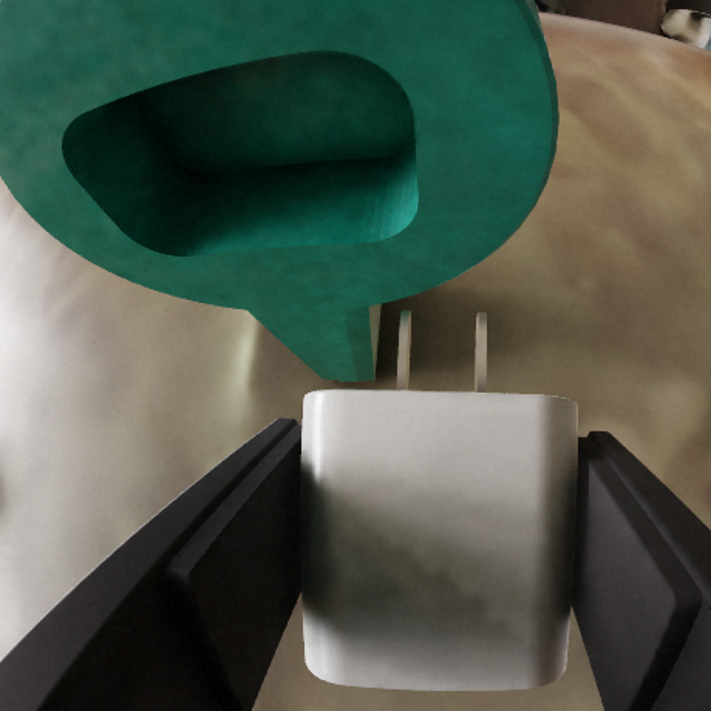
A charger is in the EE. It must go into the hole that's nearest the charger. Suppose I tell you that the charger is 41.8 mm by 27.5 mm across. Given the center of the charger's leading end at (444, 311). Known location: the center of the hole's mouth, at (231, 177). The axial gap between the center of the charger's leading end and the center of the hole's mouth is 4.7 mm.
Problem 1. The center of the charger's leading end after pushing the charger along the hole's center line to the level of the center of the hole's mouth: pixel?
(444, 288)
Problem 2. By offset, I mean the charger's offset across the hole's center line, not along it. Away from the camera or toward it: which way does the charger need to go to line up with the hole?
toward
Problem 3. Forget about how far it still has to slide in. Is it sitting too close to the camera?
No
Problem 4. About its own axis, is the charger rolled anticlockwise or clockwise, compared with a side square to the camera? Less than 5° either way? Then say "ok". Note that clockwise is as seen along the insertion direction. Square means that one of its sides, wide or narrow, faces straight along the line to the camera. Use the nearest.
ok
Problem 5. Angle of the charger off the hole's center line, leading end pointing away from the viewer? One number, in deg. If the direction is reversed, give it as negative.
-8
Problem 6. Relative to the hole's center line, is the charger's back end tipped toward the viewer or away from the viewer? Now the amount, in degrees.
Away, 8°
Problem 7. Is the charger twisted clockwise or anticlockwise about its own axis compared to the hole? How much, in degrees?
0°
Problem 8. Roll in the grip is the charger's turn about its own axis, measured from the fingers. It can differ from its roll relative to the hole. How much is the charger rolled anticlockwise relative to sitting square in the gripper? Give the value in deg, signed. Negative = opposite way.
-1
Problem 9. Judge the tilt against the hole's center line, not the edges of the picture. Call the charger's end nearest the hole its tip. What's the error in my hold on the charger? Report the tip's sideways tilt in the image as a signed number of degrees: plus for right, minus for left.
-2°
